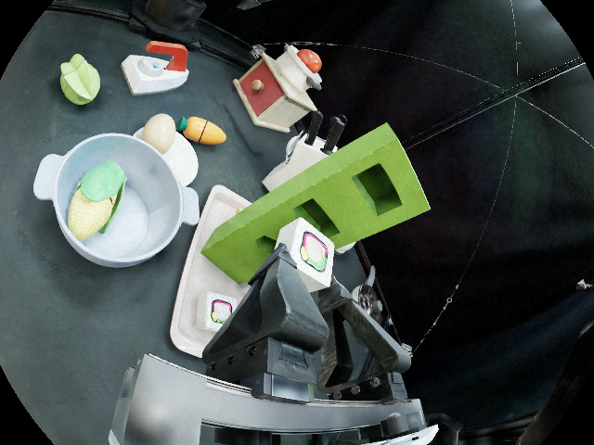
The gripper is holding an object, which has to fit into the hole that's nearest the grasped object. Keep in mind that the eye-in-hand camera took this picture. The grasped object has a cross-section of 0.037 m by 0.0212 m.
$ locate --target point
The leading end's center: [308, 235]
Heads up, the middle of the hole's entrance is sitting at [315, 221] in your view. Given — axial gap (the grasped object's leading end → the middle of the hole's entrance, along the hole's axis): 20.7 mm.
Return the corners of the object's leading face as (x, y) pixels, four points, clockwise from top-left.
[281, 227], [300, 215], [334, 243], [315, 251]
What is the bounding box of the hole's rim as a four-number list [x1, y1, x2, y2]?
[289, 197, 341, 242]
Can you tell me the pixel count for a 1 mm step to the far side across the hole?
0.9
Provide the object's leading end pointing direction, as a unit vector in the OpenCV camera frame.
[0.18, -0.73, 0.66]
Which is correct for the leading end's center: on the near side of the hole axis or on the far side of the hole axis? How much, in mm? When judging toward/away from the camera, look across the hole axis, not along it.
near side, 3.1 mm
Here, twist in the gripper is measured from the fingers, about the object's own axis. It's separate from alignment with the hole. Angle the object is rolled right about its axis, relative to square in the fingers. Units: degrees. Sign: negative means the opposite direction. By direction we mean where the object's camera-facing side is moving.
-1
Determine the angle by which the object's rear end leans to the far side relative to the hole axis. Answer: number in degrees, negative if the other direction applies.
8
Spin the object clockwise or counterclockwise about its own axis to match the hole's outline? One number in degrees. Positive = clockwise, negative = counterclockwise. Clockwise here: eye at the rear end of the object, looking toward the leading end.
7
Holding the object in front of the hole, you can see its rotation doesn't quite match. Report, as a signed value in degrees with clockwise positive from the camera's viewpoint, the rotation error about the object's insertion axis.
-7 degrees
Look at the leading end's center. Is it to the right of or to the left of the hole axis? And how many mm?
left, 3.5 mm
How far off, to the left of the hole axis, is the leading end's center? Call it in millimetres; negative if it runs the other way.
3.5
